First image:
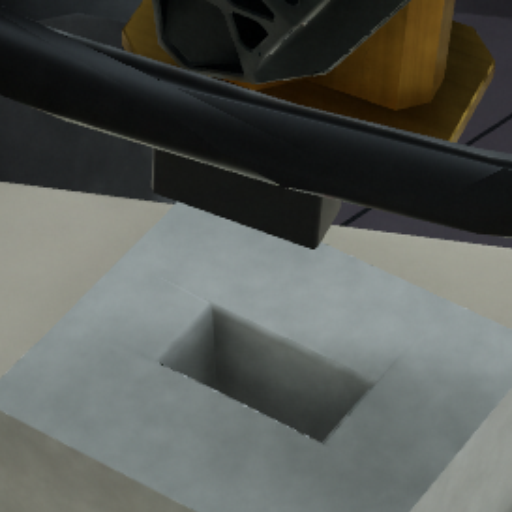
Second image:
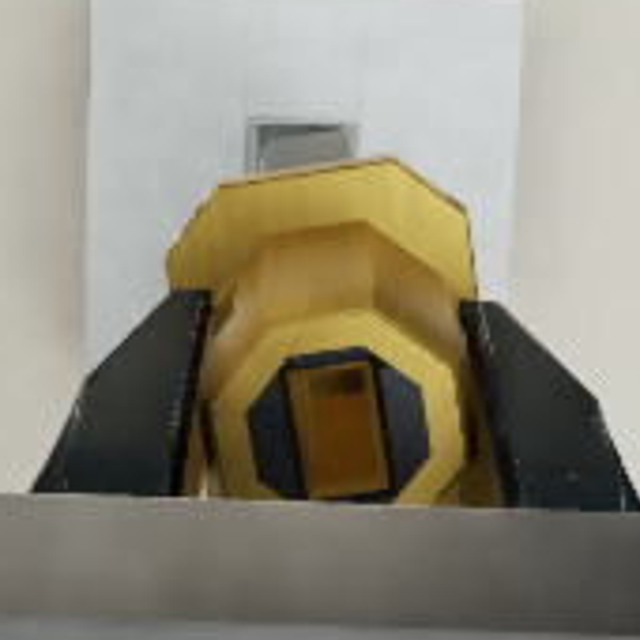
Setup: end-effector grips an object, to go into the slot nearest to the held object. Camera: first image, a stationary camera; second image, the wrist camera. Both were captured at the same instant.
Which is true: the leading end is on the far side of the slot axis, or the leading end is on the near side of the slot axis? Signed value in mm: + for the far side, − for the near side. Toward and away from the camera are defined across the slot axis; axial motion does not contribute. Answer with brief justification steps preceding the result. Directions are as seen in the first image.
Leading end at [245, 202], slot at [265, 371]
Gap along the axis ≈ 31.1 mm
Pushed straight in, it lands at [252, 350]
Its miss has a component of 21.6 px to the far side
Scale that way ≈ 4.84 px/mm
Offset = 21.6 / 4.84 = 4.5 mm
Final answer: 4.5
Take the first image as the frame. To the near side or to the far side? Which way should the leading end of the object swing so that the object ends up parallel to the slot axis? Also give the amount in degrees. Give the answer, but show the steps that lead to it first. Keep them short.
If it were straight, the object would be seen about 46° from end-on
It's seen about 44° from end-on
Its back end leans 46 - 44 = 2° to the near side, so its leading end points to the far side
Final answer: near side, 2°
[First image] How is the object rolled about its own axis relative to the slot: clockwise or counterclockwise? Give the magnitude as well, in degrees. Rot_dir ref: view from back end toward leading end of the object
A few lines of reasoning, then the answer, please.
Across its leading end, its midline runs from [163, 173] to [328, 232]
Matched to the slot, that would run from [171, 163] to [321, 243]
So it's rolled about 11° counterclockwise
Final answer: counterclockwise, 11°
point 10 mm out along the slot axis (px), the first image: [263, 326]
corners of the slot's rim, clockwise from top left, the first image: [210, 304], [374, 382], [322, 441], [157, 360]
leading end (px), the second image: [323, 245]
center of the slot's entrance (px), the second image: [298, 234]
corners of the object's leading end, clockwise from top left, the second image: [261, 139], [351, 125], [384, 347], [297, 360]
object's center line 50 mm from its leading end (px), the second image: [336, 402]
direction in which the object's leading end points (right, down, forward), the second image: [0.01, -0.28, 0.96]
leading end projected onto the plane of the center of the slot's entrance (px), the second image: [319, 204]
